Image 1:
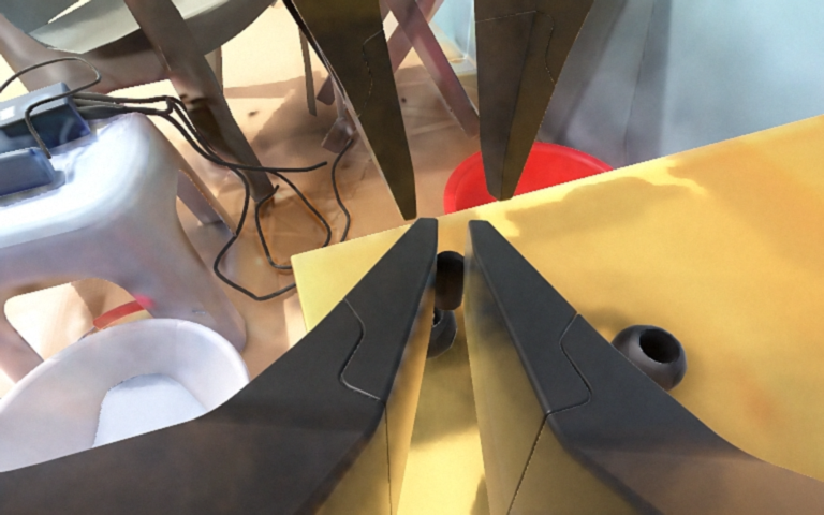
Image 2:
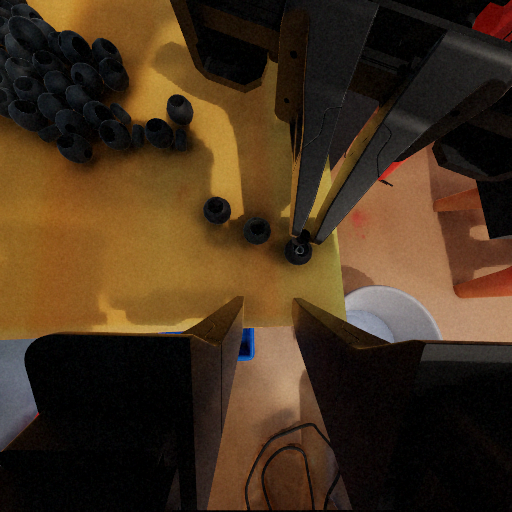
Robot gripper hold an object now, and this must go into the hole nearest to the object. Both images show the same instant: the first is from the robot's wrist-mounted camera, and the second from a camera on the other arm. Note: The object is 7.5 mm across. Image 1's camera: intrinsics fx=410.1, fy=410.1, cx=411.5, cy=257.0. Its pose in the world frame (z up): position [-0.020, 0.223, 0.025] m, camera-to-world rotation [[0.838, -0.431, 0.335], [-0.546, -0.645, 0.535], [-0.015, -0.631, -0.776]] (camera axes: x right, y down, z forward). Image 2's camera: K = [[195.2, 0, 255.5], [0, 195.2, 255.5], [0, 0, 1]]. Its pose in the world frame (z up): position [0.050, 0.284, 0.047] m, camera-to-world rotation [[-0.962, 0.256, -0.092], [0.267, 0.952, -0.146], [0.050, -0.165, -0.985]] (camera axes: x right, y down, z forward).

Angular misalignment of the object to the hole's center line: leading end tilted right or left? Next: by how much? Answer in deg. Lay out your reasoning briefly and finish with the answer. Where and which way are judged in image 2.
Leading end at (298,238)
10 mm back along its center line: (302,237)
If it were straight, that would be at (303,233)
The difference has a component of 1.5 px left
At about 1.95 px/mm, that's 1.5 / 1.95 = 0.8 mm
Its back end leans asin(0.8 / 10) = 5° that way, so its leading end points right
Answer: Right, 5°
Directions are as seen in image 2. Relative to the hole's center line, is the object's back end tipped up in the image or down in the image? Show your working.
Leading end at (298,238)
10 mm back along its center line: (302,237)
If it were straight, that would be at (303,233)
The difference has a component of 3.2 px down in the image
At about 1.92 px/mm, that's 3.2 / 1.92 = 1.7 mm
Its back end leans asin(1.7 / 10) = 10° that way, so its leading end points up in the image
Answer: Down
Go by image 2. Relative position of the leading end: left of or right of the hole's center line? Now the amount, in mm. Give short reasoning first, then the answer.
Leading end at (298,238), hole at (301,249)
Gap along the axis ≈ 9.5 mm
Pushed straight in, it lands at (294,242)
Its miss has a component of 6.6 px left
Scale that way ≈ 1.64 px/mm
Offset = 6.6 / 1.64 = 4.0 mm
Answer: Left, 4.0 mm
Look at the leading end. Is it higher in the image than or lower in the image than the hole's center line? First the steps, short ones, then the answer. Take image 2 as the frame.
Leading end at (298,238), hole at (301,249)
Gap along the axis ≈ 9.5 mm
Pushed straight in, it lands at (294,242)
Its miss has a component of 6.2 px up in the image
Scale that way ≈ 1.62 px/mm
Offset = 6.2 / 1.62 = 3.8 mm
Answer: Higher
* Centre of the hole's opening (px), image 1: (424,312)
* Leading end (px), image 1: (446,300)
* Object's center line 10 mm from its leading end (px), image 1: (449,269)
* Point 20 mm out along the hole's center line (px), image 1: (425,265)
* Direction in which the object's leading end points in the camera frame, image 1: [-0.01, 0.76, 0.65]
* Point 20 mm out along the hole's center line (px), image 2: (312,241)
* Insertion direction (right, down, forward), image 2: [-0.05, 0.17, 0.98]
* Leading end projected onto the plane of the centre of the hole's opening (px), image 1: (444,320)
